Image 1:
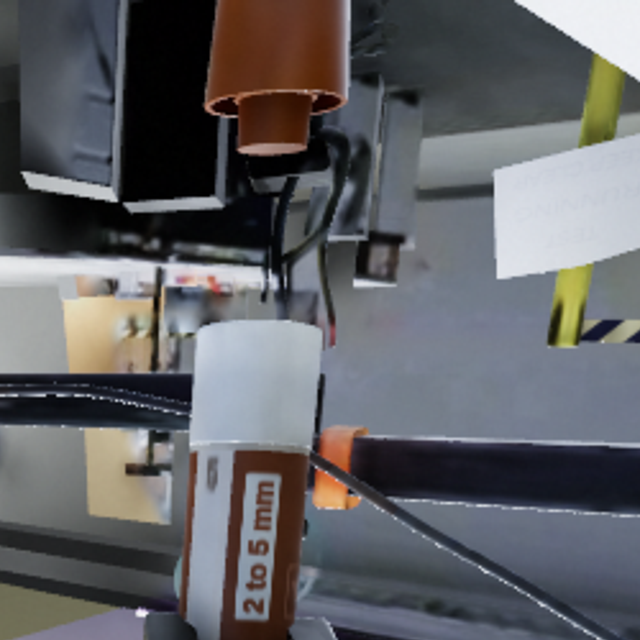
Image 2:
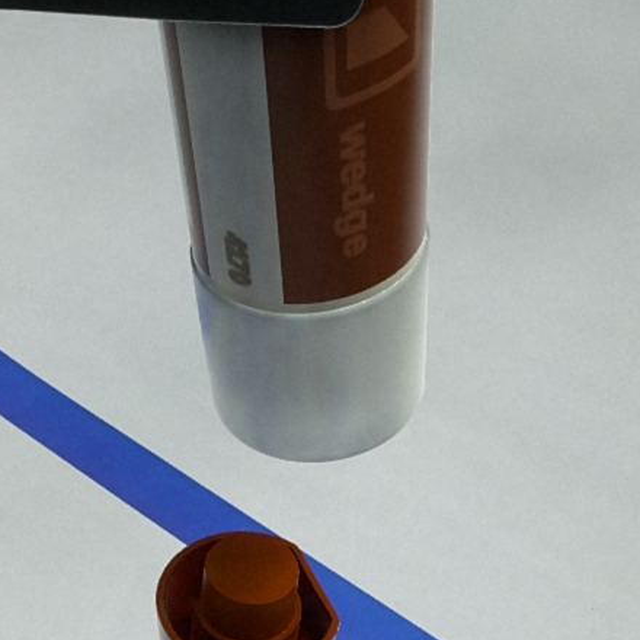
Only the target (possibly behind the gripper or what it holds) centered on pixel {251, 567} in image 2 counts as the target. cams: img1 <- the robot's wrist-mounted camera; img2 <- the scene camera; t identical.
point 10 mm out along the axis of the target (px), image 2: [259, 498]
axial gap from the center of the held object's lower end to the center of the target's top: 23 mm

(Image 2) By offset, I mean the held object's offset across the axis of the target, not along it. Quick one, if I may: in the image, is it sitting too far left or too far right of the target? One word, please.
right
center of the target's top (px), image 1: [271, 149]

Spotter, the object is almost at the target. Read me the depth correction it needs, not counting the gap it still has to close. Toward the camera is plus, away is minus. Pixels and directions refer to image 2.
+2 mm

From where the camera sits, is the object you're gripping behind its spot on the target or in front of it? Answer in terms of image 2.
Behind

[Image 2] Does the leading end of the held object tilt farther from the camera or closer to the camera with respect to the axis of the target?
farther

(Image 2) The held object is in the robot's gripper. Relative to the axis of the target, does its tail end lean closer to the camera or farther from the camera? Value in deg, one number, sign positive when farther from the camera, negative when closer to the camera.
-5
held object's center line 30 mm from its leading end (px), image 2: [297, 78]
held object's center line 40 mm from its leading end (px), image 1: [236, 607]
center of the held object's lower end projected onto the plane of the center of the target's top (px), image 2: [289, 557]
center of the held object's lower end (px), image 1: [259, 331]
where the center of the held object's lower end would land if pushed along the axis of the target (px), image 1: [271, 153]
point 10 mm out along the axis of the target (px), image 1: [266, 230]
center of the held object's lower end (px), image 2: [315, 384]
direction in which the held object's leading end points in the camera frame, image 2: [0.20, 0.63, 0.75]

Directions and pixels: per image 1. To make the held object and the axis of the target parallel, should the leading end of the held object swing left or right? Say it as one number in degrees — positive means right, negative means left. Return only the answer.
-1
